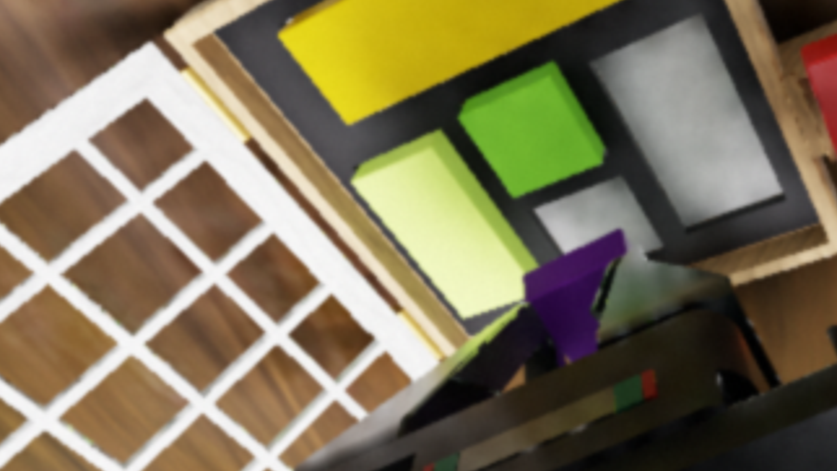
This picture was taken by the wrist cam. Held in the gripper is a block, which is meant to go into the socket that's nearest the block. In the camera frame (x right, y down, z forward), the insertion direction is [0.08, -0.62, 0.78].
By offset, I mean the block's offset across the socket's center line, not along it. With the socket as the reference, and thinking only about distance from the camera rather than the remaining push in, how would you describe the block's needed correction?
Further from the camera
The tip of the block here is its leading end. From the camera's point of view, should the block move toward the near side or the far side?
Toward the far side.
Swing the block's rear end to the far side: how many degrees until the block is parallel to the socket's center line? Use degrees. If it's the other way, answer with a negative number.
3
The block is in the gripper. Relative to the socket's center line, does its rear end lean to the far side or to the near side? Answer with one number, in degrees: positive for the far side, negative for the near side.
-3
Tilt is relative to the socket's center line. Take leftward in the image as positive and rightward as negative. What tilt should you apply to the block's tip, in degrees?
-11°
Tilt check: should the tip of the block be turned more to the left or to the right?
right
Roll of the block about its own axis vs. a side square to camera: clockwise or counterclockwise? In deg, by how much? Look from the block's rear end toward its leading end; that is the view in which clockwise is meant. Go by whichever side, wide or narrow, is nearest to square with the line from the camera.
Counterclockwise, 21°
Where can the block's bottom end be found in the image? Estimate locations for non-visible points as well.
[596, 286]
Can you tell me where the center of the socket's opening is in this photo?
[598, 232]
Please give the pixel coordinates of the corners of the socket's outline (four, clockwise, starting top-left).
[527, 211], [621, 174], [668, 253], [577, 283]
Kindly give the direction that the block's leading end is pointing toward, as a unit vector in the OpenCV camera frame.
[-0.11, -0.59, 0.80]
